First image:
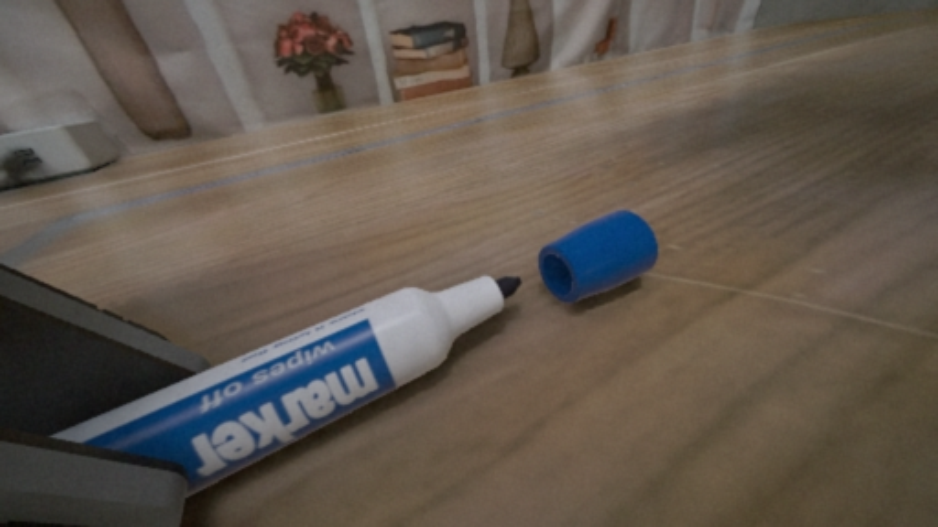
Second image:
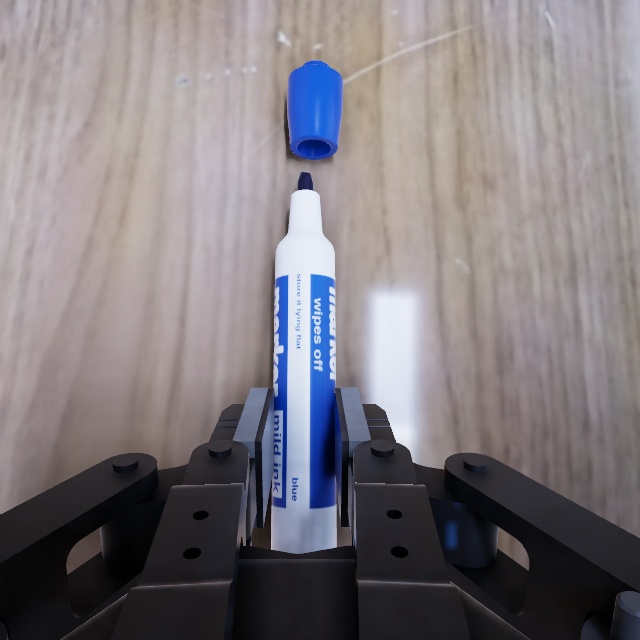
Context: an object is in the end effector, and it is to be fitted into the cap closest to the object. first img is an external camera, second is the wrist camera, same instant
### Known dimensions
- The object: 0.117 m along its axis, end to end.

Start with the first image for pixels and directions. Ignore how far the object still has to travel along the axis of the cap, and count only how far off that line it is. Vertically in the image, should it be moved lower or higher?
Lower
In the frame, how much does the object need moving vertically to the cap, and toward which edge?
2.2 mm, toward the bottom edge
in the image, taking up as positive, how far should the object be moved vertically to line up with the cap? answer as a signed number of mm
-2.2 mm
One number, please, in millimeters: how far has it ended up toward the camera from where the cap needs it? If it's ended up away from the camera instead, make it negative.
-2.1 mm
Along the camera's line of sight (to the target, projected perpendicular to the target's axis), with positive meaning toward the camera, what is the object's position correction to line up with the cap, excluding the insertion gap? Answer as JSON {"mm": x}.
{"mm": 2.1}
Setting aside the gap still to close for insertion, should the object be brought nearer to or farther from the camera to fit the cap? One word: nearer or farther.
nearer
